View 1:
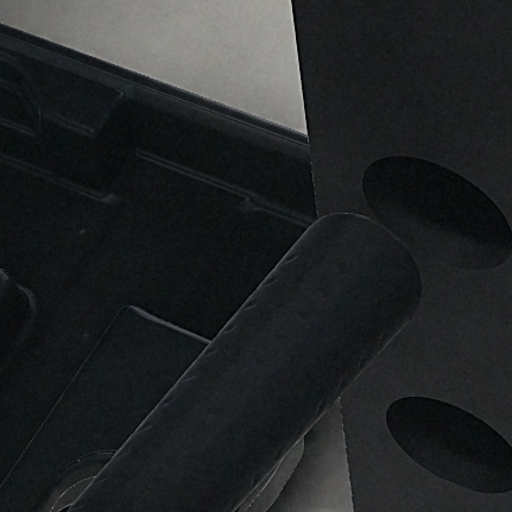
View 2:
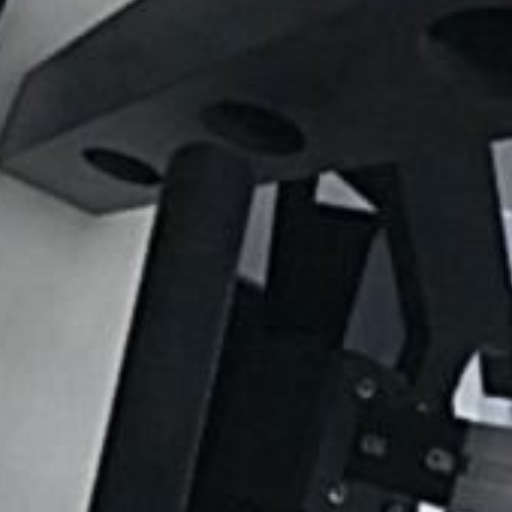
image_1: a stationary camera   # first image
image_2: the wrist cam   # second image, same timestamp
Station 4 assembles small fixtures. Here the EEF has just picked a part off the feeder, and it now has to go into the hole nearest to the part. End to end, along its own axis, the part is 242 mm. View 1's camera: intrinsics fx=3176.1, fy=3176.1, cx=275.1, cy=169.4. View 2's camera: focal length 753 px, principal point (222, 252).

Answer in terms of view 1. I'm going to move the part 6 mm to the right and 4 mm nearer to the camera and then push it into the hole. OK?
No. Tilt the part's tail end 7.9° to the right and 12.9° further from the camera, pivoting on its leading end. Then make that move, and guide it straight in.
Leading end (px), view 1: (367, 264)
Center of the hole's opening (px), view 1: (437, 213)
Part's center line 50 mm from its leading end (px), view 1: (207, 444)
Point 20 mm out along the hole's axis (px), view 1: (383, 304)
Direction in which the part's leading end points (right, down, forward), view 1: [0.51, -0.53, 0.67]
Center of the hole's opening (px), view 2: (252, 129)
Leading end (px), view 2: (213, 166)
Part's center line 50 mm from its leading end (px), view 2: (169, 356)
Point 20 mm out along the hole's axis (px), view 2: (229, 202)
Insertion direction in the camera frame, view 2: [0.29, -0.92, 0.24]
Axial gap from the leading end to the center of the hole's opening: 13 mm
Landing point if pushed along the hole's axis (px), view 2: (229, 118)
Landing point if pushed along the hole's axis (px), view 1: (402, 206)
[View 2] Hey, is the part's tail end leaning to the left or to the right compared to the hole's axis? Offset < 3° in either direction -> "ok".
Right
